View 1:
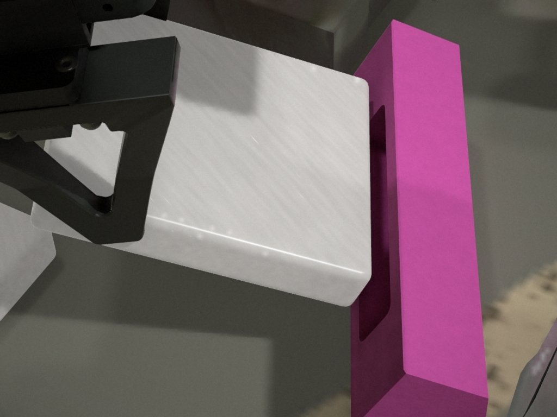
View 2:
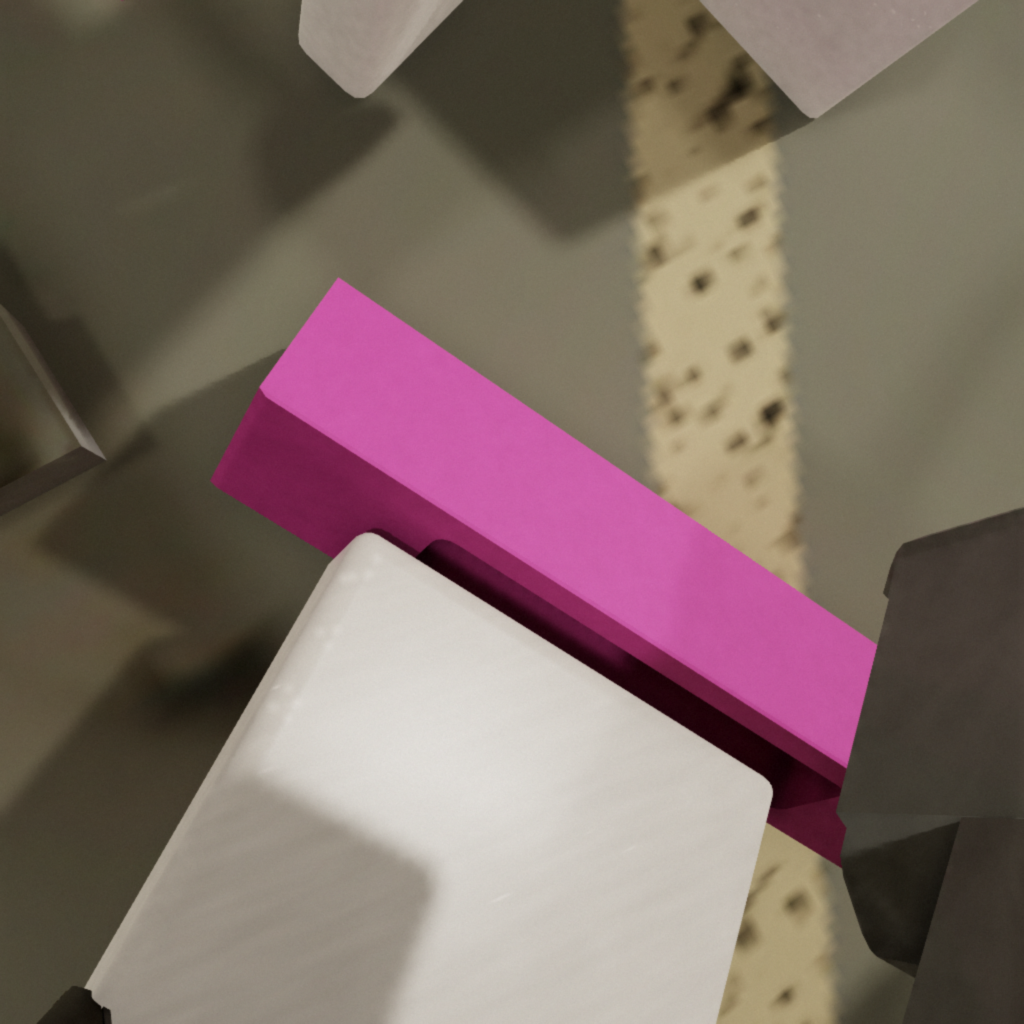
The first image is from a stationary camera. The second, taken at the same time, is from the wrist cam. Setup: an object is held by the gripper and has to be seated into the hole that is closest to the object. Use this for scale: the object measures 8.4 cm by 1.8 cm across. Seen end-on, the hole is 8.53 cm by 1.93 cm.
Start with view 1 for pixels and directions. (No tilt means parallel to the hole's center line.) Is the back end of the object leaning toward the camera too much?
No
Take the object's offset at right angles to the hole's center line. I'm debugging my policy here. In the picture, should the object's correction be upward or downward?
Downward
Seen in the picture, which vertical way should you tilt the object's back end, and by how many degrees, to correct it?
Up, 3°
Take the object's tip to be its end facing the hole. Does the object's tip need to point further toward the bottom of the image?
Yes
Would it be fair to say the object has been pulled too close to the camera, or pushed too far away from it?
pushed
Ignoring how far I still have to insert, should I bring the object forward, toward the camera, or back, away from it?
I should bring it forward.
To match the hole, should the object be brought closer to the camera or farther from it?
Closer
